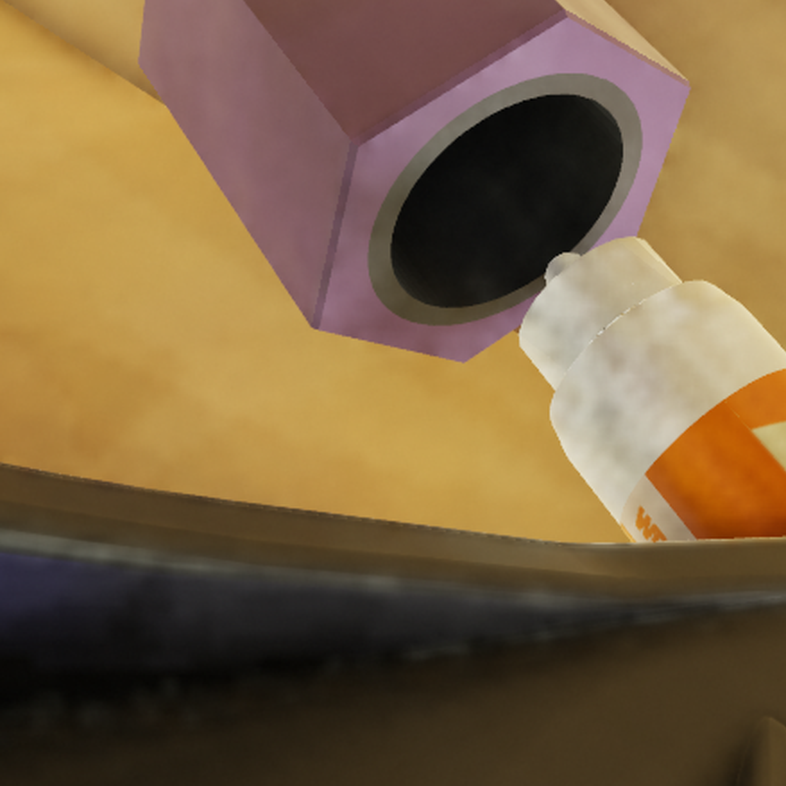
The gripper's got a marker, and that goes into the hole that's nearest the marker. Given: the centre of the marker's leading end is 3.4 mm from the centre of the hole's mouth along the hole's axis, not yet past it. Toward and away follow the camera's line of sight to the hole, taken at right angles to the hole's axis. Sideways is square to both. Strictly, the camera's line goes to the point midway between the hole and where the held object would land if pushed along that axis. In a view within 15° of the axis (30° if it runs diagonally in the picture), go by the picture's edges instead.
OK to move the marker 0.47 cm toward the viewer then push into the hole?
No. Tilt the marker's tail end 7° toward the viewer, pivoting on its leading end. Then make that move, and slide it straight in.
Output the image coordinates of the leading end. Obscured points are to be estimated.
(555, 260)
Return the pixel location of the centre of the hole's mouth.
(511, 204)
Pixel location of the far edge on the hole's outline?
(559, 261)
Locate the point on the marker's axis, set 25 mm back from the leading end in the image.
(762, 506)
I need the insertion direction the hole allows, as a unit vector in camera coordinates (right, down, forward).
[-0.56, -0.59, 0.59]
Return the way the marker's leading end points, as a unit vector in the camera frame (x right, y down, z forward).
[-0.59, -0.65, 0.48]
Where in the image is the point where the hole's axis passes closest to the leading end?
(534, 232)
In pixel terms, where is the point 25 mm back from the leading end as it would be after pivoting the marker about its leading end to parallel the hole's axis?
(753, 495)
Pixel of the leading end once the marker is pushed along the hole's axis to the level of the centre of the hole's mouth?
(532, 232)
